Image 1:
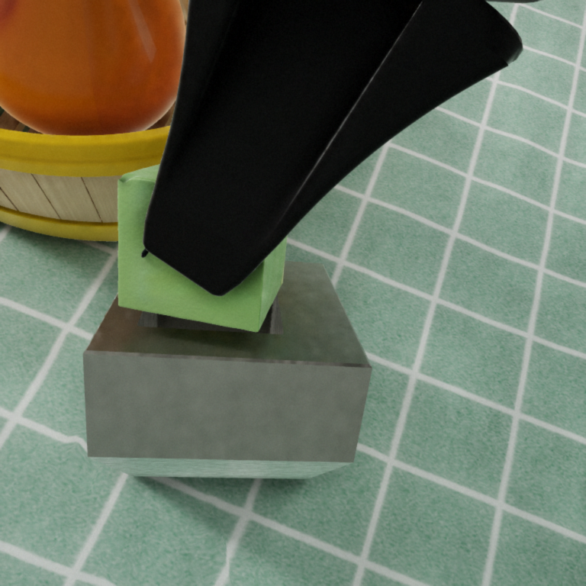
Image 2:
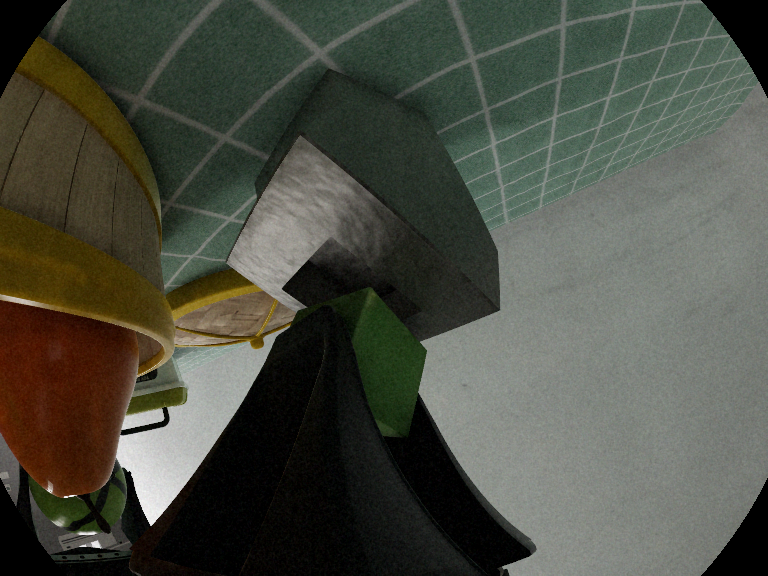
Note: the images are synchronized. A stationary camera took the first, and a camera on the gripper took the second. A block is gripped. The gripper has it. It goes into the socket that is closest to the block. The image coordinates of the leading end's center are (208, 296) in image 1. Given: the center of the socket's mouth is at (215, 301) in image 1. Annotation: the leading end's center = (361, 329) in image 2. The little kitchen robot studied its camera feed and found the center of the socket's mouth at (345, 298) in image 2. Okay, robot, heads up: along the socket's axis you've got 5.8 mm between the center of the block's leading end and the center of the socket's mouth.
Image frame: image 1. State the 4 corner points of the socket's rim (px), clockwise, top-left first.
(158, 273), (275, 281), (285, 334), (136, 326)
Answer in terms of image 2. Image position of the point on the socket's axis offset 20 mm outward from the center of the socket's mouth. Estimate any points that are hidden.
(325, 348)
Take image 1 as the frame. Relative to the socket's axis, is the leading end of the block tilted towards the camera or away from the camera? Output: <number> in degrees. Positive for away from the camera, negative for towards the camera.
-1
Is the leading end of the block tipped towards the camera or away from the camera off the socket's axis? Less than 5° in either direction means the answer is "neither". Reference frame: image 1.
neither
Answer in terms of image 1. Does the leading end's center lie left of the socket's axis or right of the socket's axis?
left
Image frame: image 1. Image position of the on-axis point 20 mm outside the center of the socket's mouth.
(219, 234)
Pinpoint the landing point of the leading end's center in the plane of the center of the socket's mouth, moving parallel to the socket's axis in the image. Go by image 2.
(366, 316)
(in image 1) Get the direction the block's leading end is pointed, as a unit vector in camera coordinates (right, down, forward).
[-0.12, 0.93, 0.35]
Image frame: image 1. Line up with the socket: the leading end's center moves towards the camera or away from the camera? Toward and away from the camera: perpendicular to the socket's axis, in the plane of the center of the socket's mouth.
away
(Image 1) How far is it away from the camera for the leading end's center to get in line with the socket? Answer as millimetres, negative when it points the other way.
10.3
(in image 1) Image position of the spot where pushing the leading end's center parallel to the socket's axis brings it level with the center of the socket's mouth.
(207, 315)
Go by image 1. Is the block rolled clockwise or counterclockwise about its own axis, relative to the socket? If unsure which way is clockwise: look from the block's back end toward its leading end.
clockwise
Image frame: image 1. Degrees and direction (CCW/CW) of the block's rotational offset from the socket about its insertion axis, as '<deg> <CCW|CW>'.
14 CW
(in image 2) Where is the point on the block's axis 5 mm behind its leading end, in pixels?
(357, 341)
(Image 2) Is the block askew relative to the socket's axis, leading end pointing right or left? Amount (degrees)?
right, 1°
